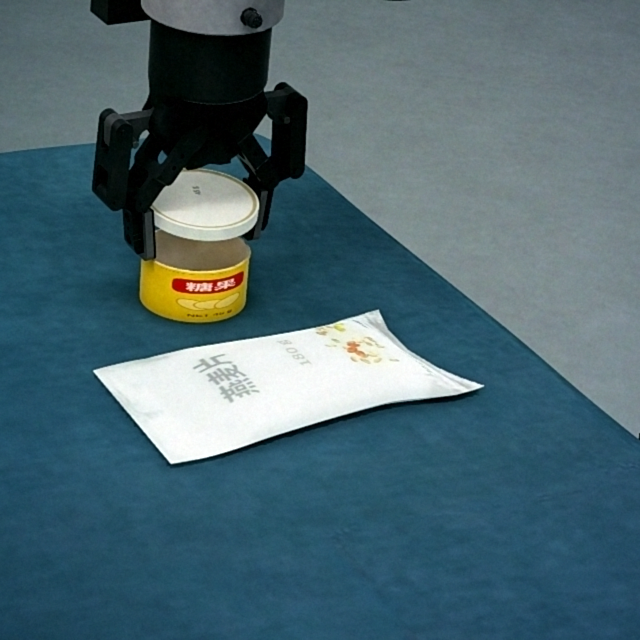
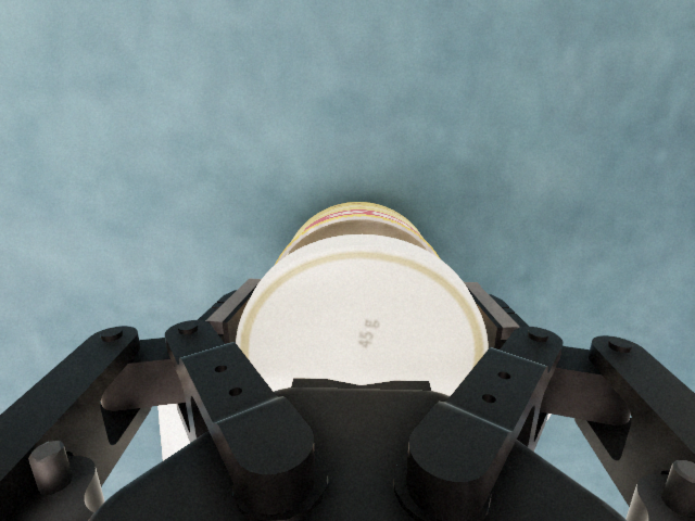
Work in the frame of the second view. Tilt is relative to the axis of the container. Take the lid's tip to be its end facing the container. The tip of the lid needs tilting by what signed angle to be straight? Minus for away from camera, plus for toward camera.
-7°
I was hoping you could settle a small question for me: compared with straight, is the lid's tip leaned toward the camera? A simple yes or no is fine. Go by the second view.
Yes
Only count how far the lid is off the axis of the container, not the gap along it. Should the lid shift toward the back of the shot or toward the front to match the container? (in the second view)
Toward the front
